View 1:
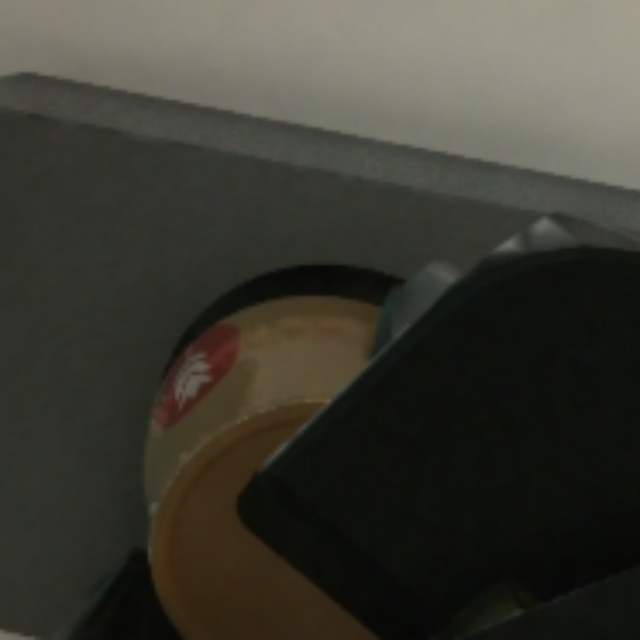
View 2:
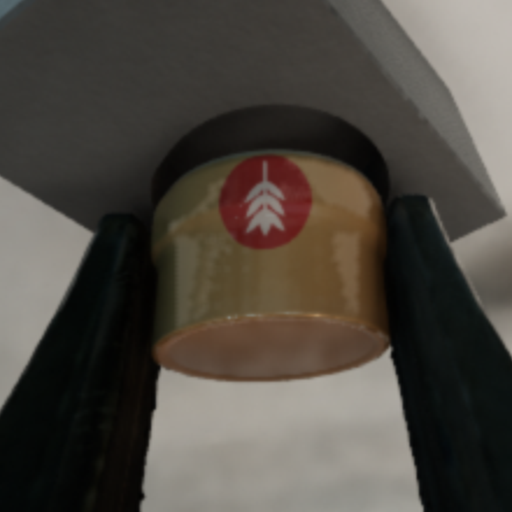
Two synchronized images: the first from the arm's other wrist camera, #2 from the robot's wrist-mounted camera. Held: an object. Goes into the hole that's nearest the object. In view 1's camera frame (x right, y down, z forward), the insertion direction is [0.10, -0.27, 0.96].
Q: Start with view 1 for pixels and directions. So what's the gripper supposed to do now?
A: Swing the object's tail end 10 degrees left and 7 degrees towards the camera, pivoting on its leading end. Move the object 1.6 mm right. Then push it straight in.
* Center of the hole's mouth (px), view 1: [333, 448]
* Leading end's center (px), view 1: [317, 449]
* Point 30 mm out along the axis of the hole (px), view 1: [300, 551]
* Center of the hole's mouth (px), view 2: [272, 196]
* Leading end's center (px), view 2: [270, 208]
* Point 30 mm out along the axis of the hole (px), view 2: [277, 386]
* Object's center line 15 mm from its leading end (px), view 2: [271, 305]
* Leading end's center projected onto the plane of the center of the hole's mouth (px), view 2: [270, 190]
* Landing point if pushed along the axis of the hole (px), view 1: [321, 438]
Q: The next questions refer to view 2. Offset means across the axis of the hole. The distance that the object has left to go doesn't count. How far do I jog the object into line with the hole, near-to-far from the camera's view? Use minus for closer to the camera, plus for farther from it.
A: +1.6 mm
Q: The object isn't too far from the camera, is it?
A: No, it isn't.
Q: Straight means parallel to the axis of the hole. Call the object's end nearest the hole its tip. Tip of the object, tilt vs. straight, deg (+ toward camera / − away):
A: 12°
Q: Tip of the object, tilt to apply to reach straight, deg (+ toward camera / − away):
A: -12°
